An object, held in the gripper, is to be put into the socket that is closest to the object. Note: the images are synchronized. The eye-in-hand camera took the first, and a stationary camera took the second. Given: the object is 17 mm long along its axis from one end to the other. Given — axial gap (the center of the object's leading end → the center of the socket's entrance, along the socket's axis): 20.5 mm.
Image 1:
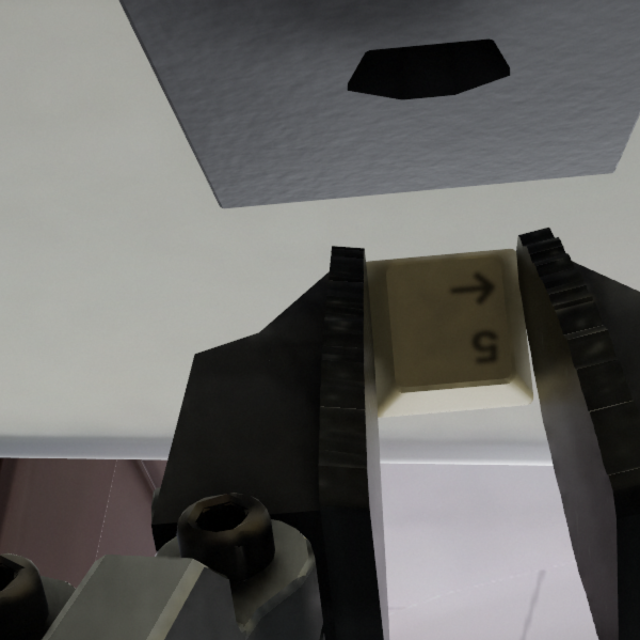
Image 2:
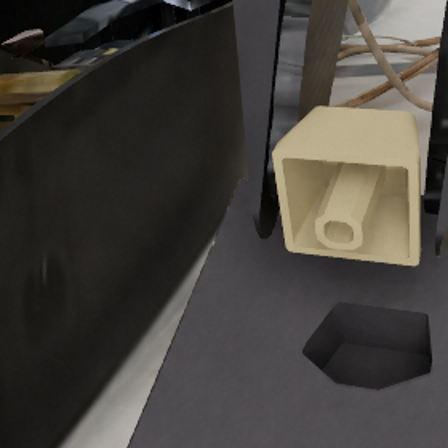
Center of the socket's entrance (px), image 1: (428, 72)
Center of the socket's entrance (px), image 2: (369, 346)
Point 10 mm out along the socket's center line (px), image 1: (437, 158)
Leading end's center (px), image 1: (438, 250)
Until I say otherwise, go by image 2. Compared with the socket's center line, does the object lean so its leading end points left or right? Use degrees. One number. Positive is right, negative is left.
-1.0
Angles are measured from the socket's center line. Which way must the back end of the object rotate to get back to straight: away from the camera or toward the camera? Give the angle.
Toward the camera, 3.3°
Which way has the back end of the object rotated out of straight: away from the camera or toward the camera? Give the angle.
Away from the camera, 3.3°
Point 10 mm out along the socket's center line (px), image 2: (365, 301)
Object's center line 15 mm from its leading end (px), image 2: (349, 152)
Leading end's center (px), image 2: (356, 245)
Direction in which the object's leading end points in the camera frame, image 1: [-0.08, -0.96, 0.27]
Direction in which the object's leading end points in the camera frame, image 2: [0.23, 0.56, 0.80]
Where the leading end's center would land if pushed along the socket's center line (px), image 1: (421, 70)
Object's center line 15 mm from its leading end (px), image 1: (452, 386)
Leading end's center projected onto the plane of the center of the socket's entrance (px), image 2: (364, 342)
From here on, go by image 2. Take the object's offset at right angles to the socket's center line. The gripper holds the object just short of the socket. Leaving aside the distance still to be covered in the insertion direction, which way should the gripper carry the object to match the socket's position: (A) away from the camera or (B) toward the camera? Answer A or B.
B
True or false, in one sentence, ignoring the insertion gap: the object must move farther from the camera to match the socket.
False, it must not move farther from the camera.
